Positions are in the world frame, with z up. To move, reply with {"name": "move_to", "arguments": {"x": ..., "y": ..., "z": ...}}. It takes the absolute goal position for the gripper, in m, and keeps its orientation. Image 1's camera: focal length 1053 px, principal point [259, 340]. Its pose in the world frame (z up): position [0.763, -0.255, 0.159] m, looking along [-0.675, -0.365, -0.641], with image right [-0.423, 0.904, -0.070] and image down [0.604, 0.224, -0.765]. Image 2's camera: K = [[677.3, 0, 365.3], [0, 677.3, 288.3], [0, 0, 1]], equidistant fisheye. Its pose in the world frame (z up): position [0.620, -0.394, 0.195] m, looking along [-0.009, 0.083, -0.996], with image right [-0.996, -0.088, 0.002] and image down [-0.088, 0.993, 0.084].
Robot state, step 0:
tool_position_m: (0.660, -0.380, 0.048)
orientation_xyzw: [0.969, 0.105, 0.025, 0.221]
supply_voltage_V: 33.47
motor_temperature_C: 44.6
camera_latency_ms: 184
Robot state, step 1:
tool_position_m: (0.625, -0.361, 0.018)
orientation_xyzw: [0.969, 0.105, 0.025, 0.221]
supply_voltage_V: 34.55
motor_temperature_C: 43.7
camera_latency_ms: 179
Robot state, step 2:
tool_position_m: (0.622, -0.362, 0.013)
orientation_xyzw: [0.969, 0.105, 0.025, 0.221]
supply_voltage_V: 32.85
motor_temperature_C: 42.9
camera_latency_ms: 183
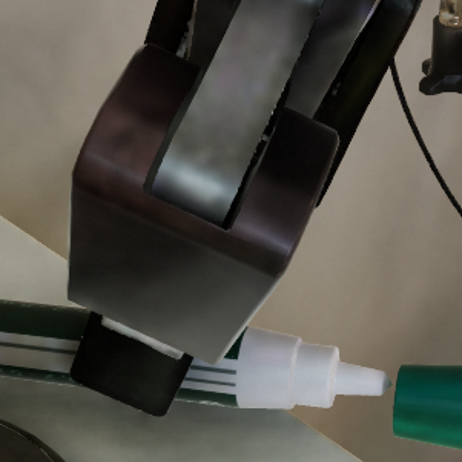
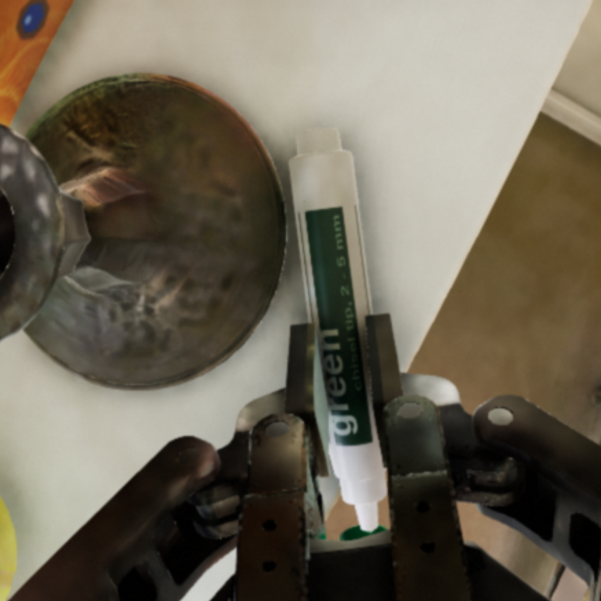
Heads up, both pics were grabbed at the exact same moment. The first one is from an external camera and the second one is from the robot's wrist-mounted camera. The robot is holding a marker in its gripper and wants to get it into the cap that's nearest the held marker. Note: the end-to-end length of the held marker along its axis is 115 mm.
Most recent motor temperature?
42.9 C
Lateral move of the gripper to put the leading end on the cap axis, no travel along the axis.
{"name": "move_to", "arguments": {"x": 0.624, "y": -0.362, "z": 0.011}}
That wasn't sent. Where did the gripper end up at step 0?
(0.660, -0.380, 0.048)
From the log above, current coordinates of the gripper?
(0.622, -0.362, 0.013)
